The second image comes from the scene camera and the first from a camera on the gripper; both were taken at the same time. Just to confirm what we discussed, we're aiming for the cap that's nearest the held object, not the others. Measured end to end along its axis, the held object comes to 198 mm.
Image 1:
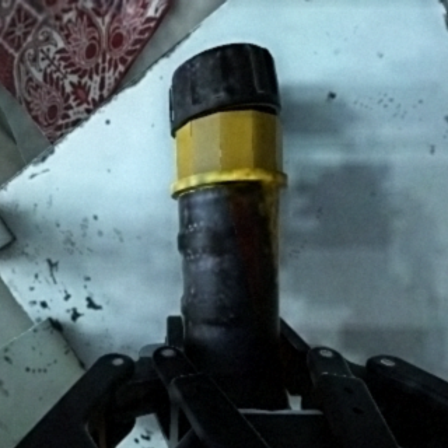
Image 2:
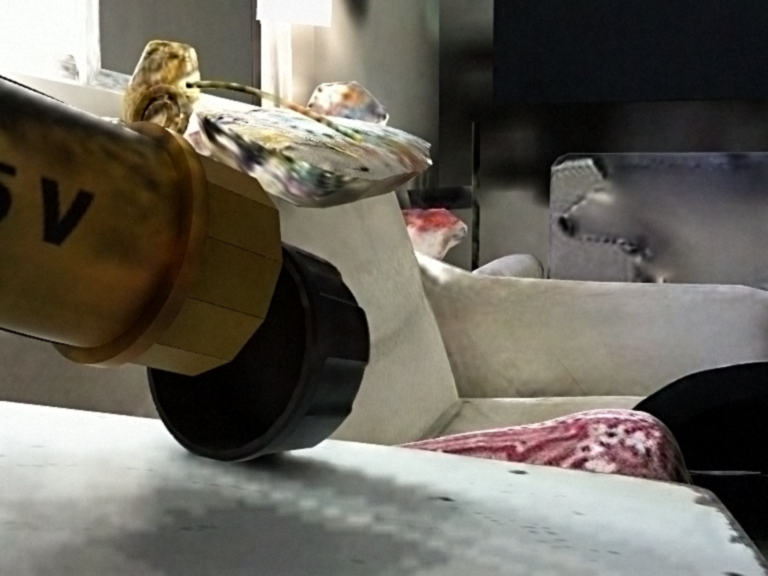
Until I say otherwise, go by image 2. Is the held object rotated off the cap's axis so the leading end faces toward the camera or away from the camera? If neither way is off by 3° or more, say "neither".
Toward
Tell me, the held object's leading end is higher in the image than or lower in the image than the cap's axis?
Higher
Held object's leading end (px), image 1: (226, 134)
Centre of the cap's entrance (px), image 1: (224, 126)
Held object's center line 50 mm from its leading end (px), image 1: (228, 247)
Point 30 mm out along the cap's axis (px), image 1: (231, 189)
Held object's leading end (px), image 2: (208, 271)
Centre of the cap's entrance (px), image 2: (223, 343)
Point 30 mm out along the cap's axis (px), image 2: (118, 329)
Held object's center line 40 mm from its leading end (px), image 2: (47, 220)
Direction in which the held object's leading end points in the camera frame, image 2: [0.63, 0.23, 0.75]
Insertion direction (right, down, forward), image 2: [0.57, 0.14, 0.81]
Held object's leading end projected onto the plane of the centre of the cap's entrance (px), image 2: (232, 277)
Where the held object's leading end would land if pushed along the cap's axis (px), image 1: (224, 115)
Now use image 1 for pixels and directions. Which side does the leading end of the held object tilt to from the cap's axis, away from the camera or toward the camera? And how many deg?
Away, 5°
